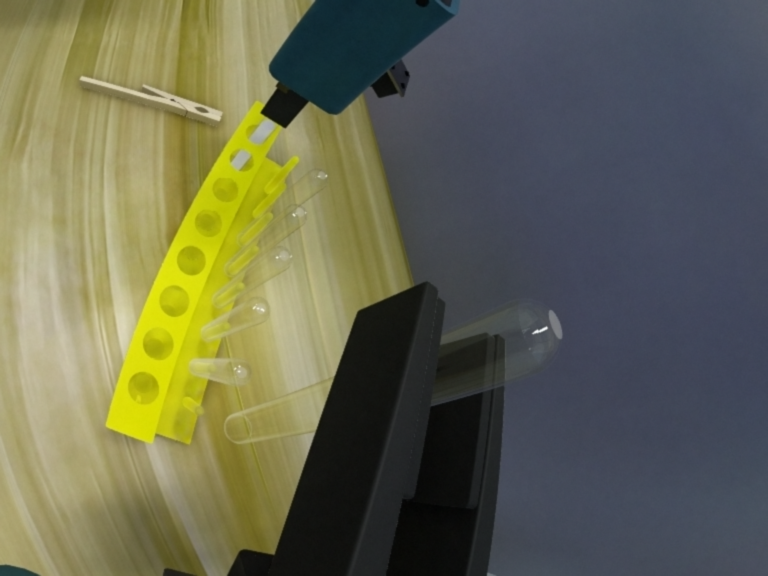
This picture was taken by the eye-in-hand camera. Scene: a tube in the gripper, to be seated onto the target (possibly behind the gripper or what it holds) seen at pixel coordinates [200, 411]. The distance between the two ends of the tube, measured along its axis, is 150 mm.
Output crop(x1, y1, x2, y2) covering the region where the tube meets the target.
crop(170, 380, 270, 480)
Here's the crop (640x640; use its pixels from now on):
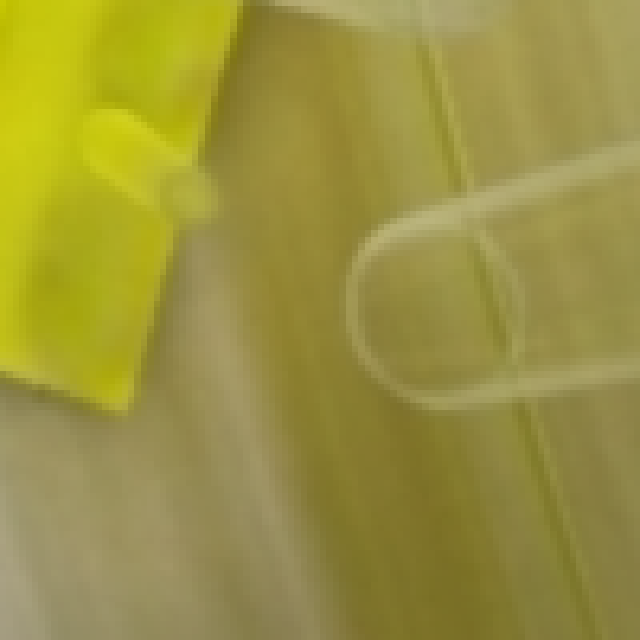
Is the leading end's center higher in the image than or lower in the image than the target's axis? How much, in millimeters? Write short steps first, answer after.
Leading end at (437, 310), target at (192, 202)
Gap along the axis ≈ 86.4 mm
Pushed straight on, it lands at (231, 189)
Its miss has a component of 15.3 px up in the image
Scale that way ≈ 9.1 px/mm
Offset = 15.3 / 9.1 = 1.7 mm
Answer: higher, 1.7 mm
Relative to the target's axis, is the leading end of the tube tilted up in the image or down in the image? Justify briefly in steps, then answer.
Leading end at (437, 310)
30 mm back along its center line: (599, 271)
If it were straight, that would be at (562, 380)
The difference has a component of 106.6 px up in the image
At about 15.27 px/mm, that's 106.6 / 15.27 = 7.0 mm
Its rear end leans asin(7.0 / 30) = 13° that way, so its leading end points down in the image
Answer: down
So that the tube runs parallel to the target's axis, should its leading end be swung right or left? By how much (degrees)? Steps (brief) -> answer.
Leading end at (437, 310)
30 mm back along its center line: (599, 271)
If it were straight, that would be at (562, 380)
The difference has a component of 42.3 px right
At about 14.71 px/mm, that's 42.3 / 14.71 = 2.9 mm
Its rear end leans asin(2.9 / 30) = 6° that way, so its leading end points left
Answer: right, 6°
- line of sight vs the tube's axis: 21°
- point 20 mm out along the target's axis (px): (224, 225)
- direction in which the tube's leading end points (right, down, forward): [-0.67, 0.40, 0.62]
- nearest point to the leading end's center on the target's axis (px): (382, 332)
